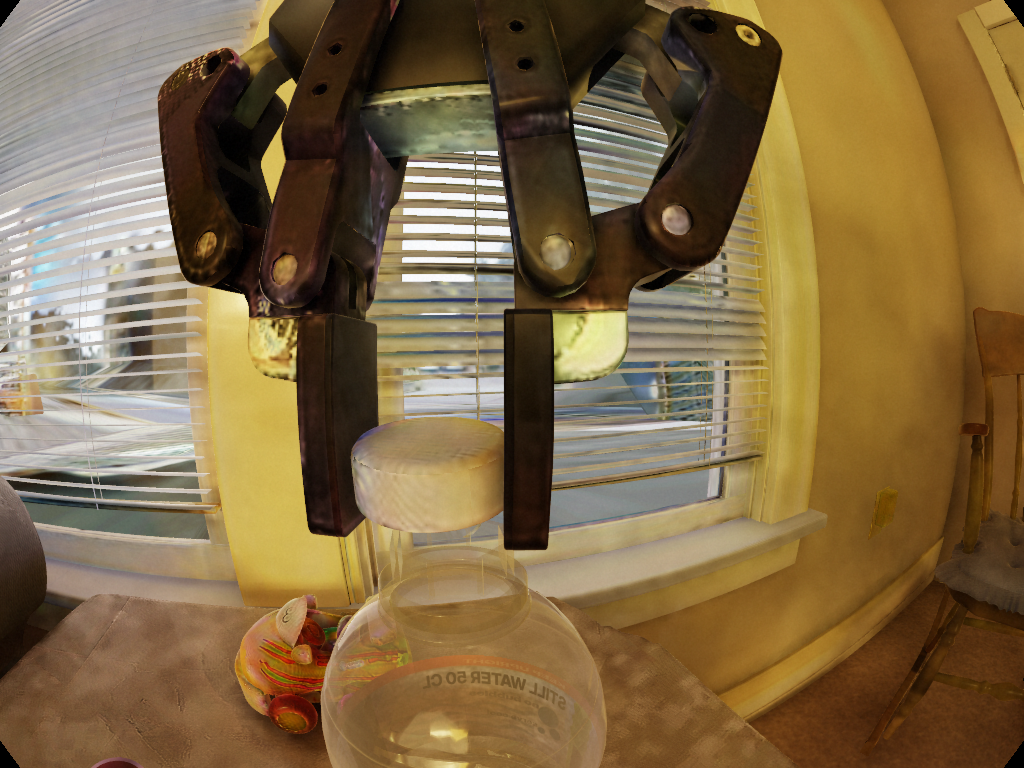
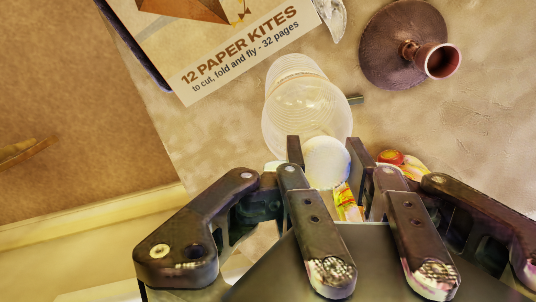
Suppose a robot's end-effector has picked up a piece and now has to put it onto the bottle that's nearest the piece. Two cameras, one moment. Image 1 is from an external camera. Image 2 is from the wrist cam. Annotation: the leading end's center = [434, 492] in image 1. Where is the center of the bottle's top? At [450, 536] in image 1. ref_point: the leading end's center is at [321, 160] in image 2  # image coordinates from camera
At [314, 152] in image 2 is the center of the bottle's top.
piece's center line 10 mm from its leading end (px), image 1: [430, 441]
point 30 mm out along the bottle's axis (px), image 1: [446, 374]
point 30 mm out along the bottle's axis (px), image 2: [323, 179]
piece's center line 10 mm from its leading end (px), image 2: [325, 166]
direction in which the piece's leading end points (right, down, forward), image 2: [0.01, -0.29, 0.96]
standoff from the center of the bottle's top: 8.3 mm
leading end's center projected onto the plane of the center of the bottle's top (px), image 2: [319, 154]
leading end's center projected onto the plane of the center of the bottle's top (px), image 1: [436, 533]
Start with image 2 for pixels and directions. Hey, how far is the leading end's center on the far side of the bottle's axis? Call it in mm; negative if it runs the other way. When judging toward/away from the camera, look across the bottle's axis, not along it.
1.9
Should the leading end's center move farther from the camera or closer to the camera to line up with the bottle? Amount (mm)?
closer, 1.9 mm
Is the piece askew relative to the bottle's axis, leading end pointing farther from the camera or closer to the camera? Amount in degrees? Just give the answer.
farther, 9°
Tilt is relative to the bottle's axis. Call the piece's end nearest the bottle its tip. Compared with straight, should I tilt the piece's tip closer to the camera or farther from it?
Closer to the camera.
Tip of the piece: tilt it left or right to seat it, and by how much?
Right by 3°
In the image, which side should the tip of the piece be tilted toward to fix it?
Right
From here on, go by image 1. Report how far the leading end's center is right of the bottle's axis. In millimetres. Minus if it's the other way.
-2.6
